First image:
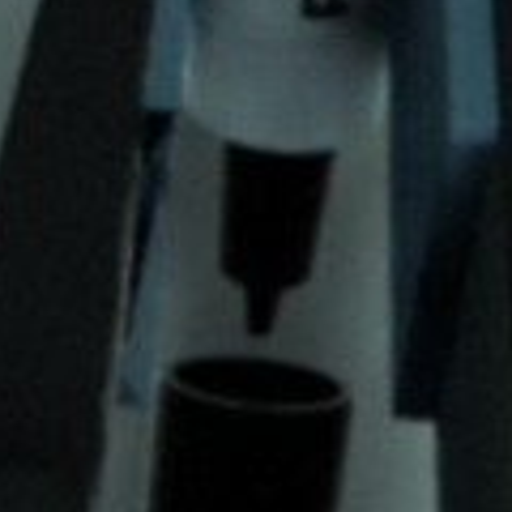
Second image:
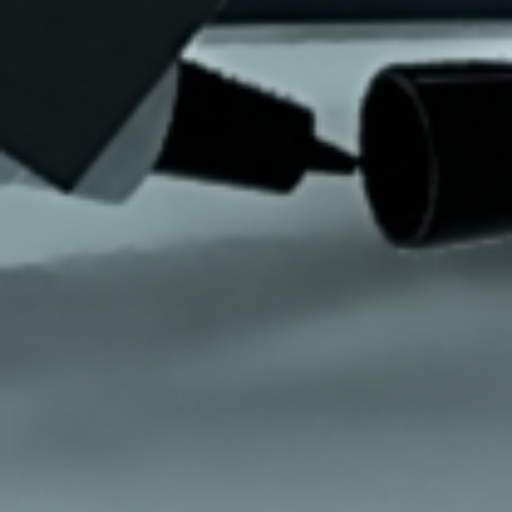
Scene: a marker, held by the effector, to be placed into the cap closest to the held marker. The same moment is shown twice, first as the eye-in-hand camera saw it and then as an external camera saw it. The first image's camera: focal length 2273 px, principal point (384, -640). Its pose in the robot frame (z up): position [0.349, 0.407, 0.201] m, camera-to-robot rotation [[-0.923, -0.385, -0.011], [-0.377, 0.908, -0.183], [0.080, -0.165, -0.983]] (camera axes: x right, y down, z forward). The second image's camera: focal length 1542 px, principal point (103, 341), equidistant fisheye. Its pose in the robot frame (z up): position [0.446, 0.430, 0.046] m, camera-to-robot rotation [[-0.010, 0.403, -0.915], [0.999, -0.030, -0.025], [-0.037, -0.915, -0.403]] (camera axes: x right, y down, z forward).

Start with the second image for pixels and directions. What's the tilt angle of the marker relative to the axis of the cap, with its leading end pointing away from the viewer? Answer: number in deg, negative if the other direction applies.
+9
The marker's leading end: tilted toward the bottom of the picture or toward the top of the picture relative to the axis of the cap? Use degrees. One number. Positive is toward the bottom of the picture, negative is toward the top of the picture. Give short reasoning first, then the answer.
Leading end at (353, 165)
10 mm back along its center line: (247, 136)
If it were straight, that would be at (238, 177)
The difference has a component of 39.5 px toward the top of the picture
At about 12.47 px/mm, that's 39.5 / 12.47 = 3.2 mm
Its rear end leans asin(3.2 / 10) = 19° that way, so its leading end points toward the bottom of the picture
Answer: +19
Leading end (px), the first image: (258, 329)
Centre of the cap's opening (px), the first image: (256, 381)
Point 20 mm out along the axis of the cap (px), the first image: (287, 121)
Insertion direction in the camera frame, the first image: [-0.11, 0.98, -0.17]
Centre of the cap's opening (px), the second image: (394, 159)
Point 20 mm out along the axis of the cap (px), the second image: (164, 184)
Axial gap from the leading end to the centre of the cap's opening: 3.9 mm
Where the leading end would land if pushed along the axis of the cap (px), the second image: (396, 160)
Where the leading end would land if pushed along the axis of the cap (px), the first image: (252, 380)
